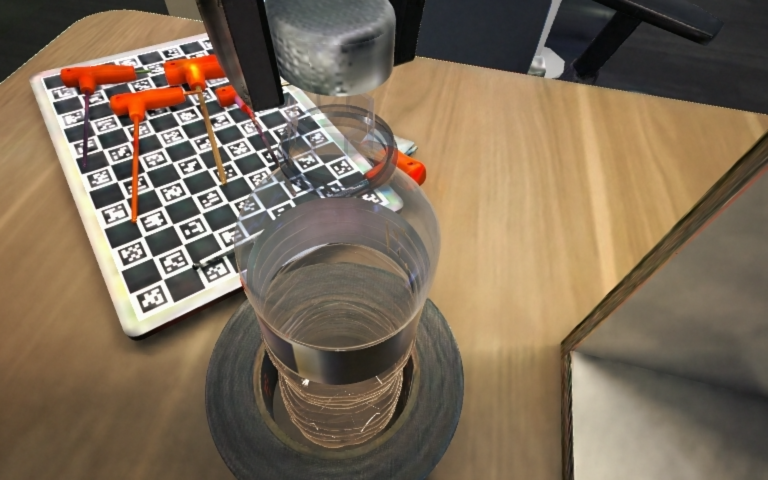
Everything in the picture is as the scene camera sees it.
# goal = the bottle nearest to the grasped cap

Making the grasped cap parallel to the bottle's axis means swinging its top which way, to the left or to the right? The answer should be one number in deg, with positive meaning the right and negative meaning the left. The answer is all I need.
-1

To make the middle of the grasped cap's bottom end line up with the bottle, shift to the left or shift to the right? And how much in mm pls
Left, 0.9 mm

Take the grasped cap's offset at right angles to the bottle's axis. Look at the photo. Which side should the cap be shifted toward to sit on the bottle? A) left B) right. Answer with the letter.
A

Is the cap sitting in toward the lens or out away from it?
out

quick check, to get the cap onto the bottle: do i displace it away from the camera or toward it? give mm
toward the camera, 3.5 mm

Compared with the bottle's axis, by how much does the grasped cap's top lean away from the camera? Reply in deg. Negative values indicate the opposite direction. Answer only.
-1

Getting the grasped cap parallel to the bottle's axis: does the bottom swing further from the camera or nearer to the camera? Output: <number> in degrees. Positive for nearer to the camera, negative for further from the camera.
1

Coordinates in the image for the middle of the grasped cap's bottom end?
(333, 58)

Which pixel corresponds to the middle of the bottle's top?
(330, 108)

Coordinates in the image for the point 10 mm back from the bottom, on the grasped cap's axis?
(332, 11)

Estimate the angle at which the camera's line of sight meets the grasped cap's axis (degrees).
58°

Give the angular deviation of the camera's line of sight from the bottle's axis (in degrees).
53°

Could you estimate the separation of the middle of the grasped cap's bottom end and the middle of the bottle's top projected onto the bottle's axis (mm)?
10.2 mm

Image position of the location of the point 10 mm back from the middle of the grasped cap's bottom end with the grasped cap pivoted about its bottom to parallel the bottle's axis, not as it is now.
(331, 11)

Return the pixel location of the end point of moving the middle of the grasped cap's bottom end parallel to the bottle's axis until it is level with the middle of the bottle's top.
(334, 98)
